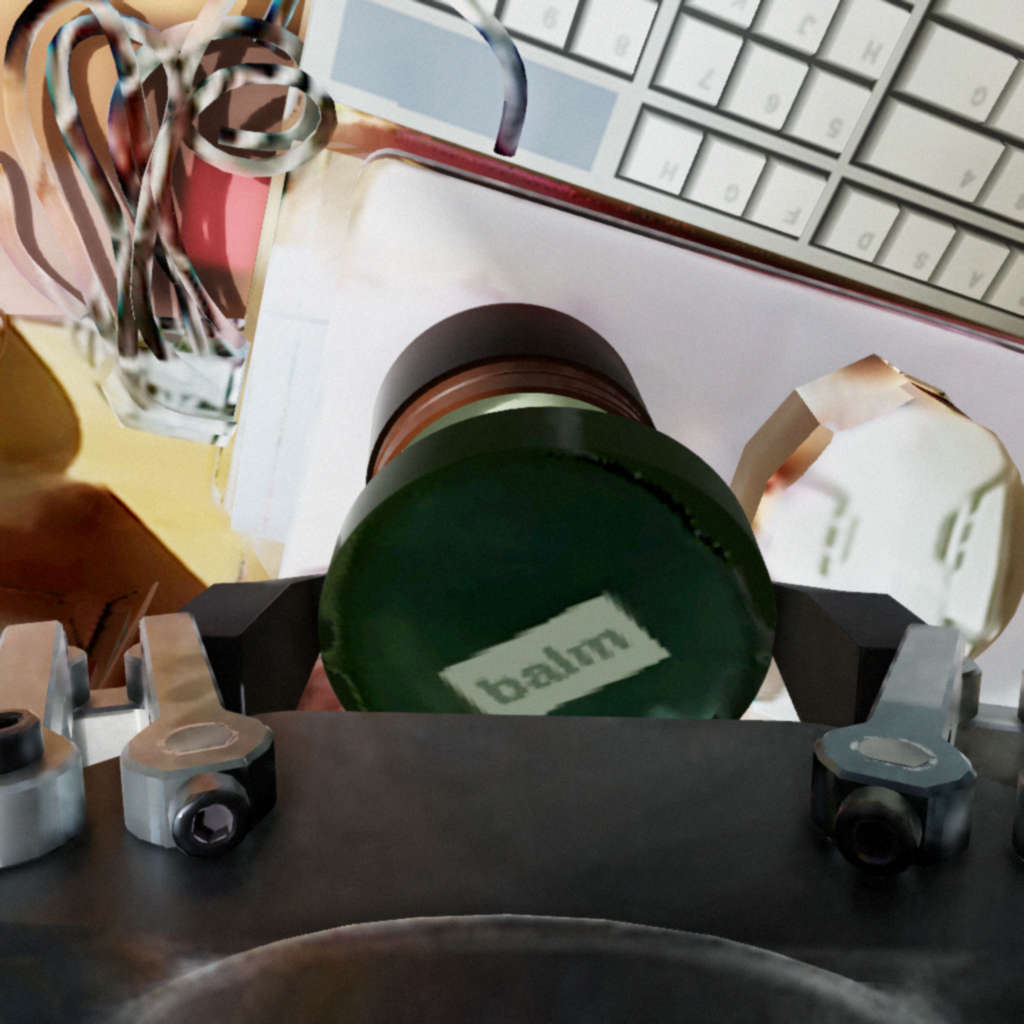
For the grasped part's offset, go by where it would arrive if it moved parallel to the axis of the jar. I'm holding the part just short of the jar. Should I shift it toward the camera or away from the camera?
I should shift it away from the camera.
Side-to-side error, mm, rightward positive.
2.0 mm
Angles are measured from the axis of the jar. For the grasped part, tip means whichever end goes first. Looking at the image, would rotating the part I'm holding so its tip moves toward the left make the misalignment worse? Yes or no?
No
